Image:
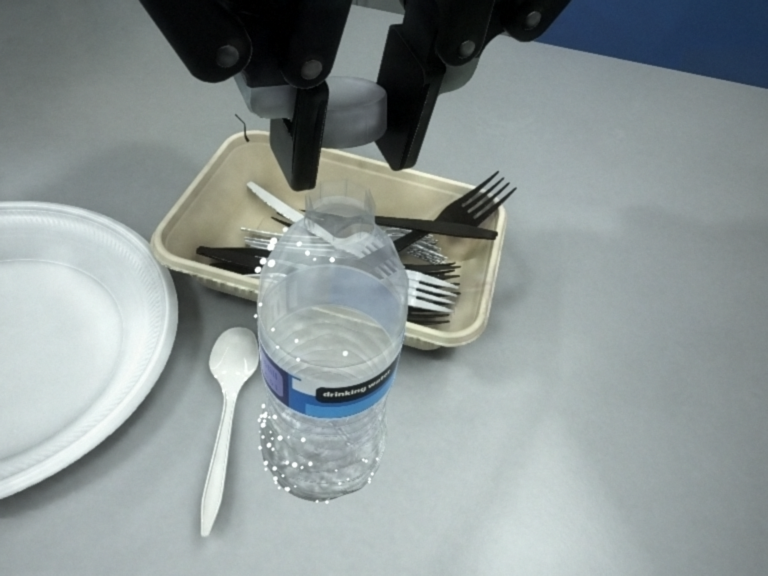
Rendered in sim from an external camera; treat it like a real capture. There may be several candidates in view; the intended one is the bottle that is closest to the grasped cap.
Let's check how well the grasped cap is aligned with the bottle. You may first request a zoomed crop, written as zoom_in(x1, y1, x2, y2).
zoom_in(220, 30, 410, 220)
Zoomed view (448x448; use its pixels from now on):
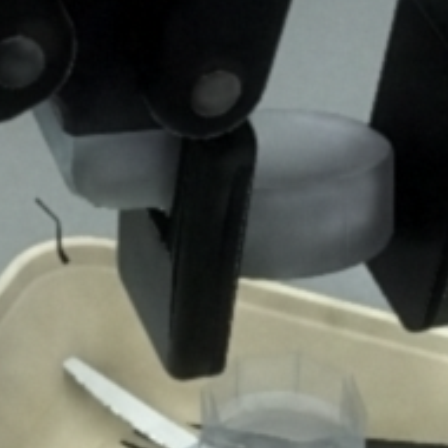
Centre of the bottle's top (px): [286, 401]
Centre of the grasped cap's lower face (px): [278, 236]
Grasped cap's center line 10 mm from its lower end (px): [274, 159]
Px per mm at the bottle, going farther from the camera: 4.6
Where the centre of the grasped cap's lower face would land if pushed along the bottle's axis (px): [268, 401]
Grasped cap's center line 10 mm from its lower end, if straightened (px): [282, 167]
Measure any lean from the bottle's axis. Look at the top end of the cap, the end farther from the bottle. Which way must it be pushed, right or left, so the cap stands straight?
Right
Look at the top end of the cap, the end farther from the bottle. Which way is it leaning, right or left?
Left
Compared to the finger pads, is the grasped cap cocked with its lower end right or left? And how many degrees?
1° right
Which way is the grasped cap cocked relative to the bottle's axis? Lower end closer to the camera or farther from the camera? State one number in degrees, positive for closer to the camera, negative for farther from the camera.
12
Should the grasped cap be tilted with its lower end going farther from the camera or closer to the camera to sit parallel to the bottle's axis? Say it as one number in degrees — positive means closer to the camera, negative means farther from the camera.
-12
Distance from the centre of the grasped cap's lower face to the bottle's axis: 2.6 mm
